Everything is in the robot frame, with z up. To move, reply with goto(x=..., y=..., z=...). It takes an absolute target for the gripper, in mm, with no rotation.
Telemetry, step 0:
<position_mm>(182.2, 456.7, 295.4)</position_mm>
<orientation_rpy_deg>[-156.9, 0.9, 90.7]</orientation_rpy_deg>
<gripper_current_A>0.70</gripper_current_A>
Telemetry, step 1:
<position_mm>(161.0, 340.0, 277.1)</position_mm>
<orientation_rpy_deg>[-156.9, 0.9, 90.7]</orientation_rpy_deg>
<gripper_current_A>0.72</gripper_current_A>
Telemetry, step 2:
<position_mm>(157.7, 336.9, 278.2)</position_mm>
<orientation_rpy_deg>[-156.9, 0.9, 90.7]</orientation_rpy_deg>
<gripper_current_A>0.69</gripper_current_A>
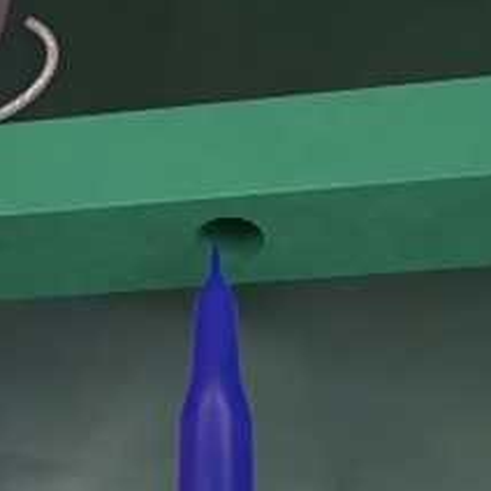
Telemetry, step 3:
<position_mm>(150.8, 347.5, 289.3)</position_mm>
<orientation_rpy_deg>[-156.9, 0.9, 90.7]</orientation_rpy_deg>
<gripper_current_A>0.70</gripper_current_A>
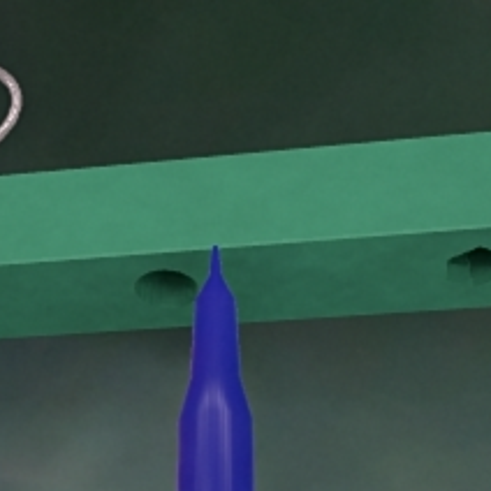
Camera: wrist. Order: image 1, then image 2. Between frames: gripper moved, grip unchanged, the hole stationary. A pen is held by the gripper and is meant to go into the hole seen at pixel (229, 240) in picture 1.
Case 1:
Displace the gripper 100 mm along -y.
goto(x=150.8, y=247.5, z=289.3)
